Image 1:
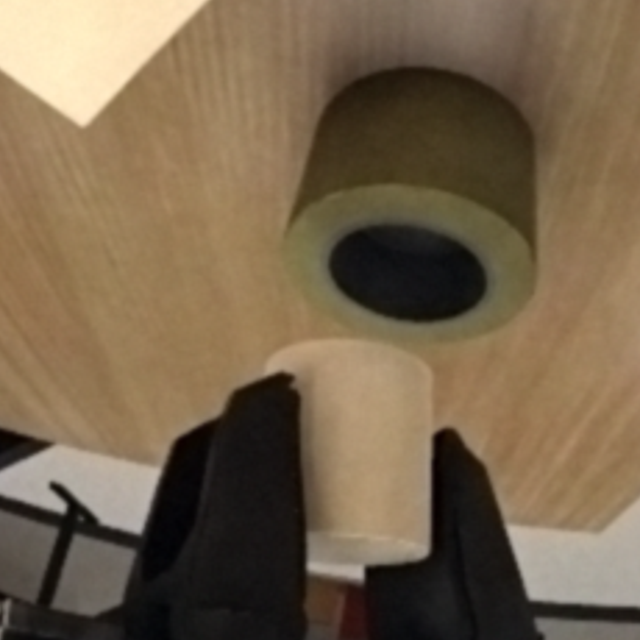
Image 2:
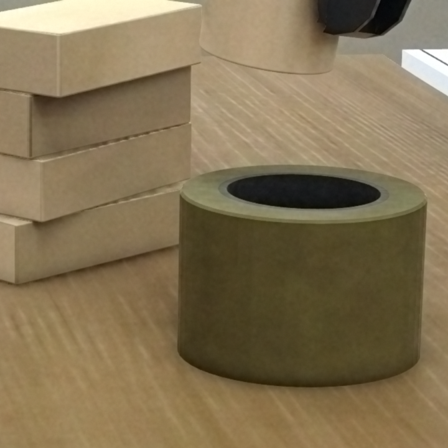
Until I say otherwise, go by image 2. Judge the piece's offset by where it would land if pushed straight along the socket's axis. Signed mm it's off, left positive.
8.7 mm
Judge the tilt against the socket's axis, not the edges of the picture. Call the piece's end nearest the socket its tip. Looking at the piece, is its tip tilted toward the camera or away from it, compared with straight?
away
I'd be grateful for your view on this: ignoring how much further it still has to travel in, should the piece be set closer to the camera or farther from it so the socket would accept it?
closer
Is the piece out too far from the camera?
Yes
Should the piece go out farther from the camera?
No
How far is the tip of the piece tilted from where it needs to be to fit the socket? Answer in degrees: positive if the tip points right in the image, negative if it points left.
-8°
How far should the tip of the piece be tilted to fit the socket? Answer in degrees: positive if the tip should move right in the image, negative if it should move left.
+8°
